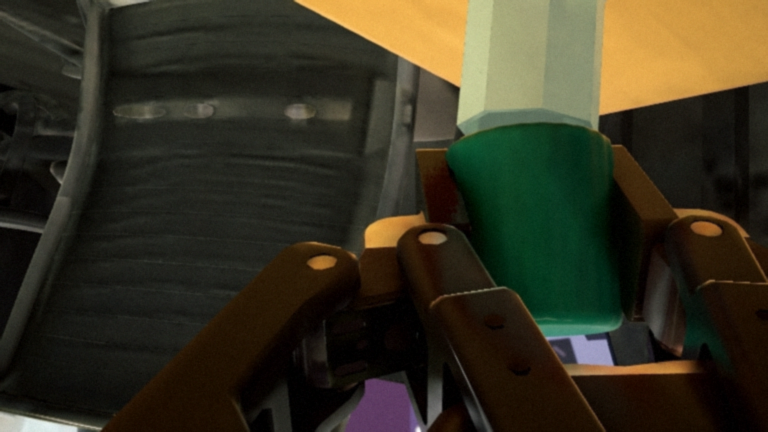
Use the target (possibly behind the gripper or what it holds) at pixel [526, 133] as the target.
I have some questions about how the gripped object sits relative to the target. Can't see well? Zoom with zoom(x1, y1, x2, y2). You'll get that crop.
zoom(428, 50, 768, 390)
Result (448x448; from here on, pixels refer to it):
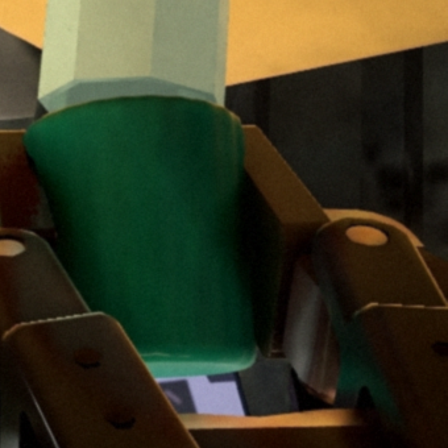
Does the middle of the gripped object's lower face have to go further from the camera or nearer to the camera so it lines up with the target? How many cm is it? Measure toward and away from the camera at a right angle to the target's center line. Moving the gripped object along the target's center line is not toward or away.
Nearer, 0.3 cm
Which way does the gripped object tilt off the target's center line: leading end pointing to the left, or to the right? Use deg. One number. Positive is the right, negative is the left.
-6
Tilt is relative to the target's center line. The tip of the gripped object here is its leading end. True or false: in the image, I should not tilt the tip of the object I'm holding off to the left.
True
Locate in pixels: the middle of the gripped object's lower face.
[129, 129]
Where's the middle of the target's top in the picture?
[130, 109]
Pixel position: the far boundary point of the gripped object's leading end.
[127, 160]
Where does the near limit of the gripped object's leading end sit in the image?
[132, 91]
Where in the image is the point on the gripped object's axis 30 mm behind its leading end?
[139, 316]
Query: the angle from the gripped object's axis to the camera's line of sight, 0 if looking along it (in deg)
72 degrees
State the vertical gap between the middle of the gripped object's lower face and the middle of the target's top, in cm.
0.2 cm
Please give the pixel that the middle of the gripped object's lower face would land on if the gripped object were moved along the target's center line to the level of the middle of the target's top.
[130, 115]
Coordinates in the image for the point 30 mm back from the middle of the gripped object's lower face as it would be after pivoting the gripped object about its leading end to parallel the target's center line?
[117, 315]
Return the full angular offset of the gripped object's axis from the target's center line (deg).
6 degrees
